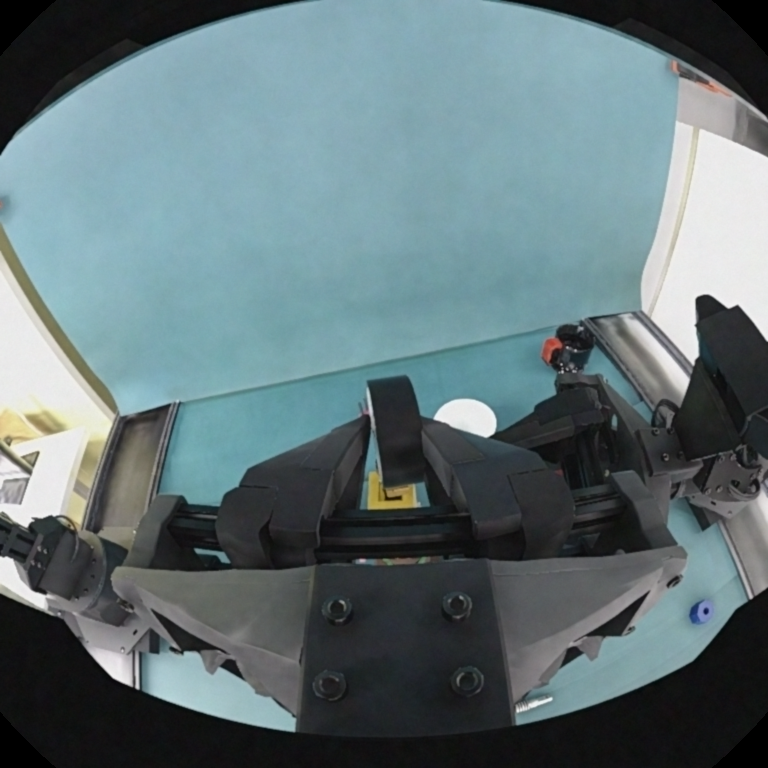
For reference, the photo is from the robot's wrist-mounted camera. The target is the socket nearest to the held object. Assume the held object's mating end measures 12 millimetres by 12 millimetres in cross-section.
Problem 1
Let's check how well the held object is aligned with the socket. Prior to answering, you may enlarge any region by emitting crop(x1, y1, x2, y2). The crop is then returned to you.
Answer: crop(350, 430, 450, 530)
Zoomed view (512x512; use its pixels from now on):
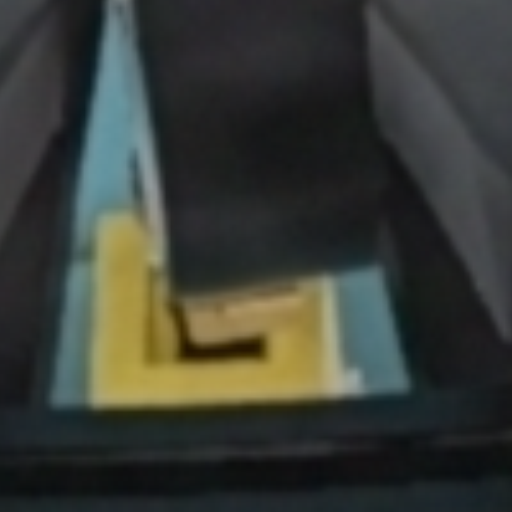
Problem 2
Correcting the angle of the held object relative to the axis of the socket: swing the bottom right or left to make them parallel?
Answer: Right
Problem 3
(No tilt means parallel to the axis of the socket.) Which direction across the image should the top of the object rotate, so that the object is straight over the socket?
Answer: Left
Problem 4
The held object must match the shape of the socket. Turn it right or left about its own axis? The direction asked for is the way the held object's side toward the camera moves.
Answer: Left
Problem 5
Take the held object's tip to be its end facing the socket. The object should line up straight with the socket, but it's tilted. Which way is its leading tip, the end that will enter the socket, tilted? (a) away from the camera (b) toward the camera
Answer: b
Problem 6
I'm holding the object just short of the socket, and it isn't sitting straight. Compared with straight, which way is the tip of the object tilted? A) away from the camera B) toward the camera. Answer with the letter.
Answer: B
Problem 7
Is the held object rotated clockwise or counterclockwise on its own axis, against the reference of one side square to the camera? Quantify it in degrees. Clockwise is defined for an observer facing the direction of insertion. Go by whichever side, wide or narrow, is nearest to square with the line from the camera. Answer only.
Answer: Counterclockwise, 8°
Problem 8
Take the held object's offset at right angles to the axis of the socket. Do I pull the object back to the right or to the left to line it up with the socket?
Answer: left
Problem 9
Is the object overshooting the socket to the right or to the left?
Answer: right
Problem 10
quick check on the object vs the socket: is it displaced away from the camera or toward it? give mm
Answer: toward the camera, 2.3 mm
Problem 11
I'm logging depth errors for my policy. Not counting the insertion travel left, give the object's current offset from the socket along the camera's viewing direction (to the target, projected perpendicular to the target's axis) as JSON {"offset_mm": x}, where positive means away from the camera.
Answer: {"offset_mm": -2.3}
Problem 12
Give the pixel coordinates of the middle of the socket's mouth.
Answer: [208, 308]
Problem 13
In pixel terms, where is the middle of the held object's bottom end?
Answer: [237, 299]
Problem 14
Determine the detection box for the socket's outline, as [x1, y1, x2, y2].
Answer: [149, 255, 266, 362]
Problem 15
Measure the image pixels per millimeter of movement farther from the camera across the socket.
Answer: 7.8
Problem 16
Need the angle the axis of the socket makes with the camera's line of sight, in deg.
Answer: 26°
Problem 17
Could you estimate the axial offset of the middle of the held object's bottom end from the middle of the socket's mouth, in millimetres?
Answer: 5.3 mm
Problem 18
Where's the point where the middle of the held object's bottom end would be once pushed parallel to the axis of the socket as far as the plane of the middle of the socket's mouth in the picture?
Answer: [242, 319]
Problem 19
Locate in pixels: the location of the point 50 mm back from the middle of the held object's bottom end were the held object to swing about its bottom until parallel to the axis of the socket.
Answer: [182, 50]
